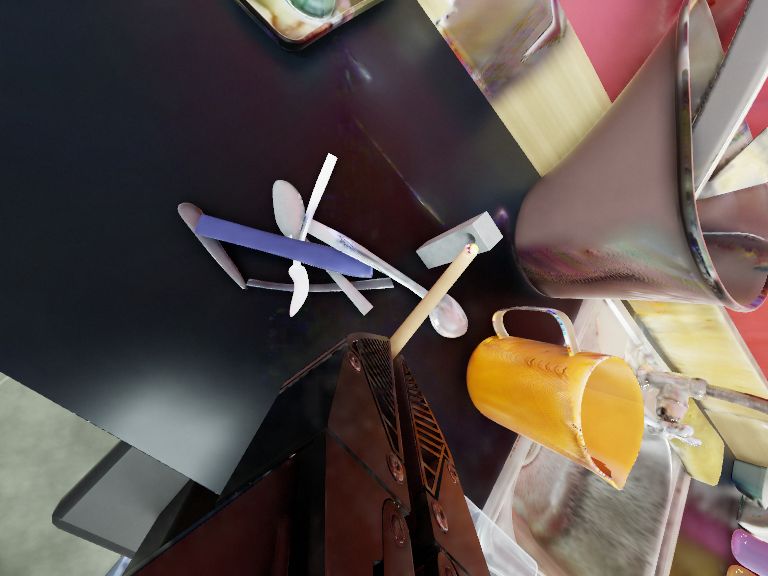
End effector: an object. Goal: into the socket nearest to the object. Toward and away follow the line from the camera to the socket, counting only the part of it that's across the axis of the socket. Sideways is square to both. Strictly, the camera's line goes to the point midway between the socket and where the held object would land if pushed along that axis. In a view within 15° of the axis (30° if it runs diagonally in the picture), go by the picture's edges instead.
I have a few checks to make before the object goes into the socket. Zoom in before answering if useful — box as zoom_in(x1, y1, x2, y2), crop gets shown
zoom_in(410, 210, 510, 310)
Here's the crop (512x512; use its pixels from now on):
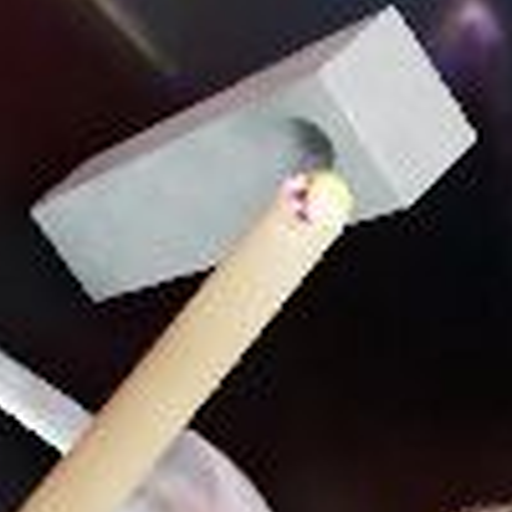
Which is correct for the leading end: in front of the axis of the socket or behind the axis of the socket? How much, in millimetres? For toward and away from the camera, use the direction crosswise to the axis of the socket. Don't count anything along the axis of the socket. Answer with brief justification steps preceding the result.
Leading end at (328, 188), socket at (301, 149)
Gap along the axis ≈ 3.7 mm
Pushed straight in, it lands at (343, 173)
Its miss has a component of 12.3 px toward the viewer
Scale that way ≈ 5.19 px/mm
Offset = 12.3 / 5.19 = 2.4 mm
Answer: In front, 2.4 mm
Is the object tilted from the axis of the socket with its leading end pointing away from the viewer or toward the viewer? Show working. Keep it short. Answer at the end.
Leading end at (328, 188)
50 mm back along its center line: (148, 411)
If it were straight, that would be at (89, 415)
The difference has a component of 37.4 px toward the viewer
At about 3.98 px/mm, that's 37.4 / 3.98 = 9.4 mm
Its rear end leans asin(9.4 / 50) = 11° that way, so its leading end points away from the viewer
Answer: Away
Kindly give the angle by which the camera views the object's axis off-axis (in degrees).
38 degrees
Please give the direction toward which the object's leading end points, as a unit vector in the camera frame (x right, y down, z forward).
[0.61, -0.60, 0.51]
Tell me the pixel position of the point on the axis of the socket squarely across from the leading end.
(285, 163)
